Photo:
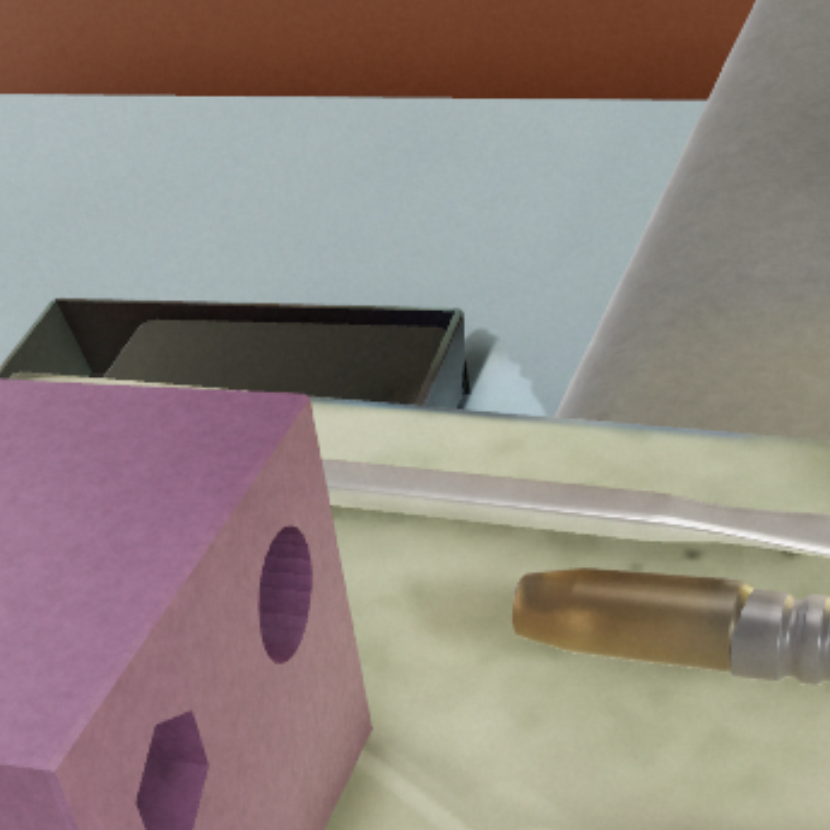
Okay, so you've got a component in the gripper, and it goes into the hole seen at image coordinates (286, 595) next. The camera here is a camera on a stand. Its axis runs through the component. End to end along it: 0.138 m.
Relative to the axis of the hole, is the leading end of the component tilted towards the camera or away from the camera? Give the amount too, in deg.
1° away

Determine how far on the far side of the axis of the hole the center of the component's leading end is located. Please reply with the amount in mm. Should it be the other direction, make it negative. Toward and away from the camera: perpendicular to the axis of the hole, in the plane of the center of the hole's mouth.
10

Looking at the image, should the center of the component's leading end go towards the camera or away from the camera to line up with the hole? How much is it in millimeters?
10 mm towards

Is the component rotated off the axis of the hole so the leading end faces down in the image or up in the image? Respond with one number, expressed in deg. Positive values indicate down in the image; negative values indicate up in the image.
0

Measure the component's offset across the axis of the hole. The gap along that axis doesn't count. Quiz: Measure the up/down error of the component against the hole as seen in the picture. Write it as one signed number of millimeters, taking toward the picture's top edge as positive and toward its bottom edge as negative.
+1 mm

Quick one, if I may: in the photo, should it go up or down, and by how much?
Down, 1 mm
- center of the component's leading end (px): [518, 604]
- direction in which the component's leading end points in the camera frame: [-0.94, -0.12, 0.31]
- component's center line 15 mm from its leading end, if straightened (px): [684, 620]
